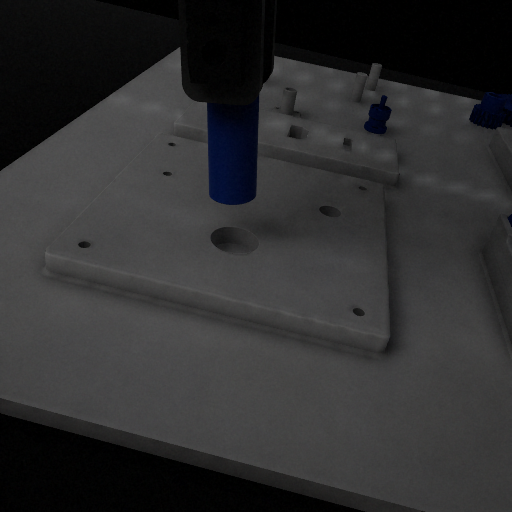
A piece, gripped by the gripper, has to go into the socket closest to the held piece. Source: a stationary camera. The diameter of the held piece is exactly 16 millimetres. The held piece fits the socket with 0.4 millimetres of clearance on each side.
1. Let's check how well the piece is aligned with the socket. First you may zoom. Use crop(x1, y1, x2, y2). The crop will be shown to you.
crop(90, 70, 340, 320)
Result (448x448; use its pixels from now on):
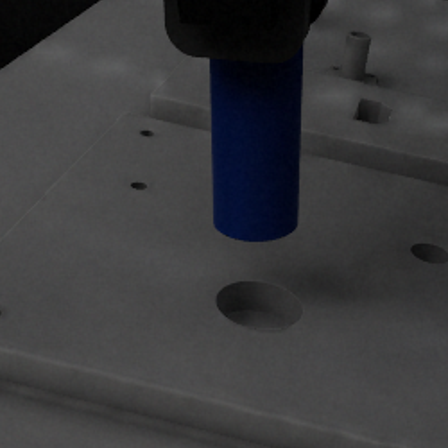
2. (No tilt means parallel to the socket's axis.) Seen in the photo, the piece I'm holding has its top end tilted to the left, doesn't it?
Yes
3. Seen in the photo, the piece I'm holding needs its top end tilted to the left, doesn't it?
No
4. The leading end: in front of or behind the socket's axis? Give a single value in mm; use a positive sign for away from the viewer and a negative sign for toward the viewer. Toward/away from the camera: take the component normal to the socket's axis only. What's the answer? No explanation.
0.8
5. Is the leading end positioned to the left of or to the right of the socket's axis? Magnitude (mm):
3.2 mm left
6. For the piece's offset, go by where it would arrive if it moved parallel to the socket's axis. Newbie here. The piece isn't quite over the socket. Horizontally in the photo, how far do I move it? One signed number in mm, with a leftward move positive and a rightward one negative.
-3.2 mm
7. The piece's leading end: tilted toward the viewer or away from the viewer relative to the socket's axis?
toward
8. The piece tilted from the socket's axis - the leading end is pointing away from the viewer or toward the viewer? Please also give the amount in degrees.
2° toward
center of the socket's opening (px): (259, 304)
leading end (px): (255, 224)
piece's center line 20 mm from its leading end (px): (256, 122)
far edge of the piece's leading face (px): (259, 206)
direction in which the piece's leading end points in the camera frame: [-0.03, 0.85, 0.53]
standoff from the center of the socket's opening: 17.1 mm
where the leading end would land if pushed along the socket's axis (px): (244, 299)
